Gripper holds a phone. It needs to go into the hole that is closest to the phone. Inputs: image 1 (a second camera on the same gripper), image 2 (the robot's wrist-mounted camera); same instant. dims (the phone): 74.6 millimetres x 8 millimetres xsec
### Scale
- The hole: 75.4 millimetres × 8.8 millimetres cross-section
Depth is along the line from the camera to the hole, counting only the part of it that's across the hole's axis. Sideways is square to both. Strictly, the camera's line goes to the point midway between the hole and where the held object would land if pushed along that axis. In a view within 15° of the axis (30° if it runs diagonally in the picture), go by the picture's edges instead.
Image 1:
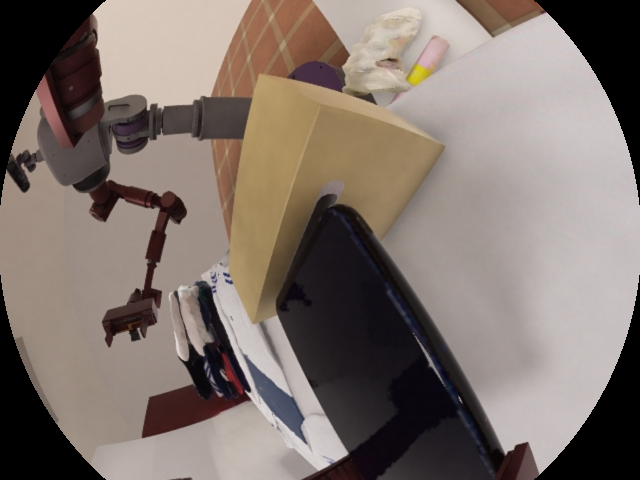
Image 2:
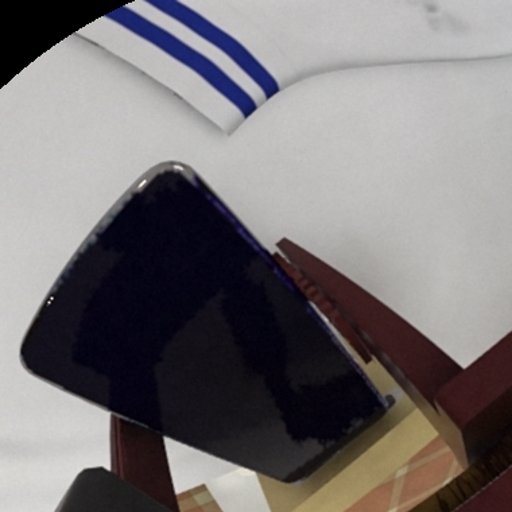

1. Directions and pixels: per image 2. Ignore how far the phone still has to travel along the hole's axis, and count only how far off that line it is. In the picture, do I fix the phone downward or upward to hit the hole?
Fix it upward in the picture.
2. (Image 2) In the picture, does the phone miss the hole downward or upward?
It misses downward in the picture.
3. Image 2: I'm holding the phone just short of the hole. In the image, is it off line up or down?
down
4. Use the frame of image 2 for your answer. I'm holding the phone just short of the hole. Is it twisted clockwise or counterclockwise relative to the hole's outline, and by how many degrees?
Clockwise, 2 degrees.
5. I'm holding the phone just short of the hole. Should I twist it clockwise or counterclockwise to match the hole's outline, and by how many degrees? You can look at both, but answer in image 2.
Counterclockwise, 2 degrees.
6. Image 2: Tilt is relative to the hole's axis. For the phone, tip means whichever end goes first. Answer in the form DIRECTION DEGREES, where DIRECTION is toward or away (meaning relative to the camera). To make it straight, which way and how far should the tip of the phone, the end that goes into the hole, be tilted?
toward 6
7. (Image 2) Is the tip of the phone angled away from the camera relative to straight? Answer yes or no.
yes
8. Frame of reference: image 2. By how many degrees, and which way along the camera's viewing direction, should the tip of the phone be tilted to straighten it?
6° toward the camera
